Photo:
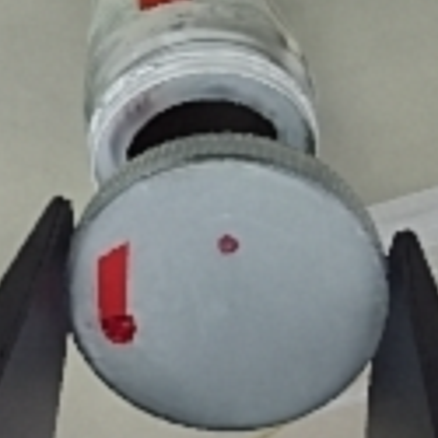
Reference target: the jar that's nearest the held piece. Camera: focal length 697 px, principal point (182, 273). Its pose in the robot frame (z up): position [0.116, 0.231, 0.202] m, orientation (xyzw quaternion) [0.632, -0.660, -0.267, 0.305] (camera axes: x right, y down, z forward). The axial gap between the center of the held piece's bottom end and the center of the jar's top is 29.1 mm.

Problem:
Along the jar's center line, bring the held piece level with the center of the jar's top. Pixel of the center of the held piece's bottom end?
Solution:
(209, 169)

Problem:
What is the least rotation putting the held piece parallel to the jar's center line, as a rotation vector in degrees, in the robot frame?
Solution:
[8, -17, 0]

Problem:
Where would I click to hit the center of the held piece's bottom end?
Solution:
(224, 278)

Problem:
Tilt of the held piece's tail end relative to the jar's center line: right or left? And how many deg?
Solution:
left, 6°

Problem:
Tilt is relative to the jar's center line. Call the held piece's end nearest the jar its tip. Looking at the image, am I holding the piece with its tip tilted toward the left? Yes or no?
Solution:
No

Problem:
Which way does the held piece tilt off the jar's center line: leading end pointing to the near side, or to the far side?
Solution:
far side

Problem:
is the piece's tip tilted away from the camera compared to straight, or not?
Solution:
yes

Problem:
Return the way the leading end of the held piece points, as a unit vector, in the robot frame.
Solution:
[-0.30, -0.14, -0.94]

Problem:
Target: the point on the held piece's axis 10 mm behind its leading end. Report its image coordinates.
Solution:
(222, 310)

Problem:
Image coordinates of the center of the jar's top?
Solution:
(204, 169)

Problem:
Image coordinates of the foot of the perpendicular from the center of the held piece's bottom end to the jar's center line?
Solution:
(219, 278)

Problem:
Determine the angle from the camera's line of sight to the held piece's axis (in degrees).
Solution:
31°

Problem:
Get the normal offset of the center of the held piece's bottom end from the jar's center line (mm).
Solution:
1 mm
